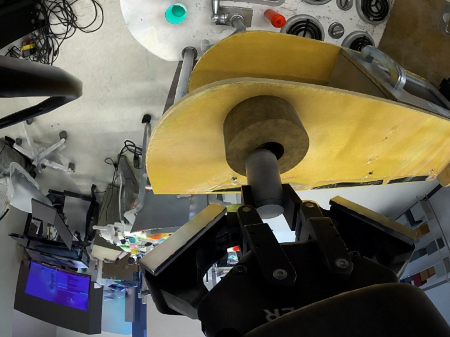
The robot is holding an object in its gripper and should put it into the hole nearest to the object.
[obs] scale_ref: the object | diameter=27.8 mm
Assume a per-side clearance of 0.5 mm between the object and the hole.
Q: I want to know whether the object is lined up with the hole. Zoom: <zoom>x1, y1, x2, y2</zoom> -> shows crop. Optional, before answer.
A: <zoom>210, 110, 330, 230</zoom>
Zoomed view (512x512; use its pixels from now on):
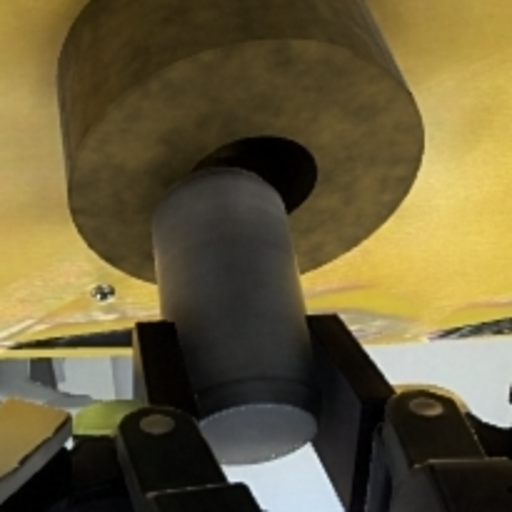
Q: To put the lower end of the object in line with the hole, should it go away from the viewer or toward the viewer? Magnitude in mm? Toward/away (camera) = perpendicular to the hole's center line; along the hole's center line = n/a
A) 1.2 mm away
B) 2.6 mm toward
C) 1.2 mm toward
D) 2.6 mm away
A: C
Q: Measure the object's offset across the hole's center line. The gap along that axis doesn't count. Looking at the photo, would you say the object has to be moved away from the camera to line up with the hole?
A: No
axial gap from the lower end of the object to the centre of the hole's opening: 2.2 mm
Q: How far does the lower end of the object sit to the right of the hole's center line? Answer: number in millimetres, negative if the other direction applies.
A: -8.3
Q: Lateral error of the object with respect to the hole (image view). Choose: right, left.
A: Left
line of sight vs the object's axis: 49°
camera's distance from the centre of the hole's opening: 19.3 cm
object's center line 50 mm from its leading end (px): [248, 417]
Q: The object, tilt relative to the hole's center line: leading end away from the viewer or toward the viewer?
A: away
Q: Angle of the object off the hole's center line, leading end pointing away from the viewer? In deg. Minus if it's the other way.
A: 2
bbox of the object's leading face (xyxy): [156, 164, 274, 244]
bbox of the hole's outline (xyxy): [183, 136, 317, 228]
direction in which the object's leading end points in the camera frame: [-0.02, -0.77, 0.64]
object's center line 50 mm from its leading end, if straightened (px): [263, 419]
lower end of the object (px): [216, 206]
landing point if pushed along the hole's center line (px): [214, 198]
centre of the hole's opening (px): [251, 185]
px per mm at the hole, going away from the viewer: 3.1
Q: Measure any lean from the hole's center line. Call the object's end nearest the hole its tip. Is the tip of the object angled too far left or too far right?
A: Too far right
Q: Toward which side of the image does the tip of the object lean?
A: Right
